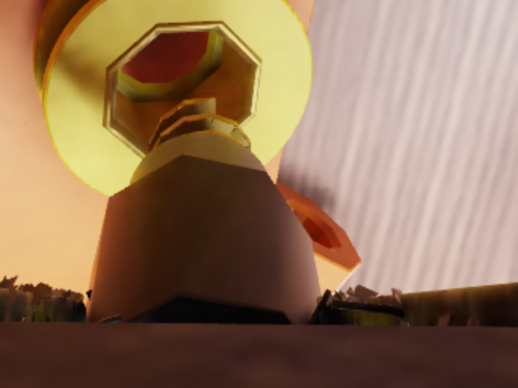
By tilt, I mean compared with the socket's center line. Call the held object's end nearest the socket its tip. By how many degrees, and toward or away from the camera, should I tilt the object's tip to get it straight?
15 degrees, toward the camera.
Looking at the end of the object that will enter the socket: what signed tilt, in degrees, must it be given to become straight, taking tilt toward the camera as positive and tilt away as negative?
15°
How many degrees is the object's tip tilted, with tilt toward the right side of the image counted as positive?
9°
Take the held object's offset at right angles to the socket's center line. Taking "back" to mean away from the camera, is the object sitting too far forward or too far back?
too far back
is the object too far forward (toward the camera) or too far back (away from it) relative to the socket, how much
too far back, 4 mm
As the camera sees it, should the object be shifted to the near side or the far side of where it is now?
the near side
